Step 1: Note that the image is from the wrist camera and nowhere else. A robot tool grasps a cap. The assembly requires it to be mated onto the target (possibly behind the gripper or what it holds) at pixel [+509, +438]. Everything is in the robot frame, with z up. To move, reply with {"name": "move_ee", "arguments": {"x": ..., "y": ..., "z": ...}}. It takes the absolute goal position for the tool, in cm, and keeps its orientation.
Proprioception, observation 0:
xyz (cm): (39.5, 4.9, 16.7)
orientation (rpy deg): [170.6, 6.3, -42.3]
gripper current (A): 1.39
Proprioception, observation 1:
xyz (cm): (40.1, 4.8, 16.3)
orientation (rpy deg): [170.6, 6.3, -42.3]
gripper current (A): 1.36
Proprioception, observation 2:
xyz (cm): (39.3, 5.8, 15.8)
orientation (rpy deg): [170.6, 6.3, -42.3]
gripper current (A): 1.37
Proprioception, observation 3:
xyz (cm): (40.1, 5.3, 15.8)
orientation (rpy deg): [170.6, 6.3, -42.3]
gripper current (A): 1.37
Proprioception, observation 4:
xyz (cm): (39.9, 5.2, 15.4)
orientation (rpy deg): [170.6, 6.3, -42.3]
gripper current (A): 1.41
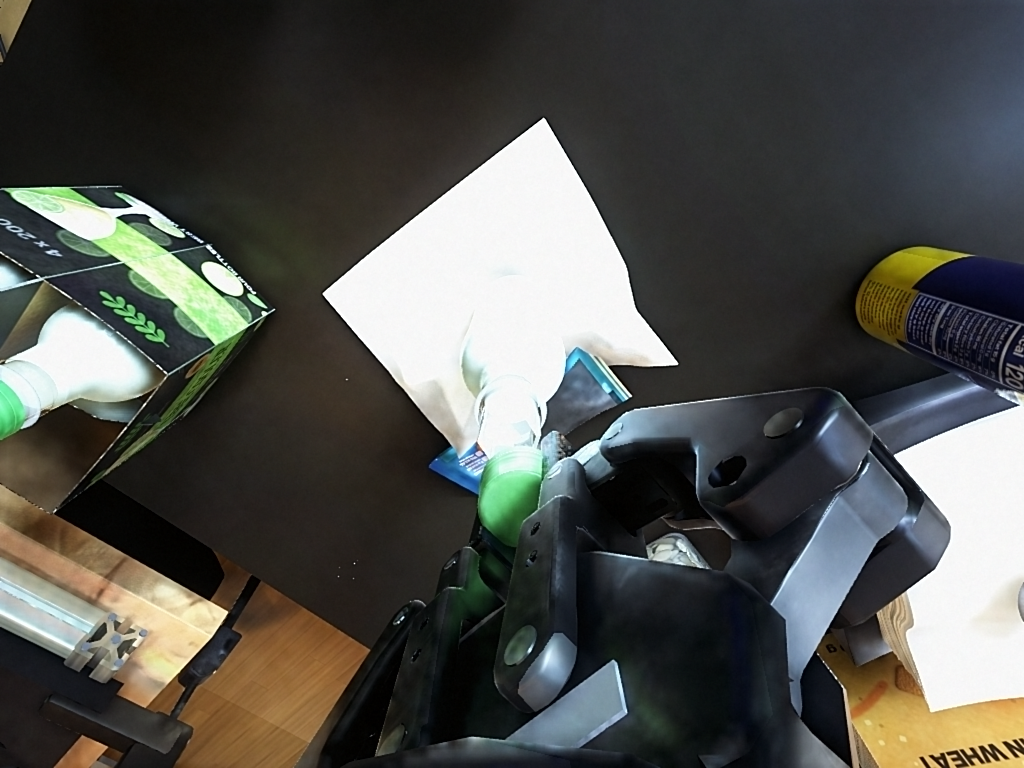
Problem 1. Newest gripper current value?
1.41 A
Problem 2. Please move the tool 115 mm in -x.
{"name": "move_ee", "arguments": {"x": 28.4, "y": 5.2, "z": 15.4}}
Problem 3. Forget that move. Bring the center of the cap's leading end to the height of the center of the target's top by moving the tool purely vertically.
{"name": "move_ee", "arguments": {"x": 39.9, "y": 5.2, "z": 14.5}}
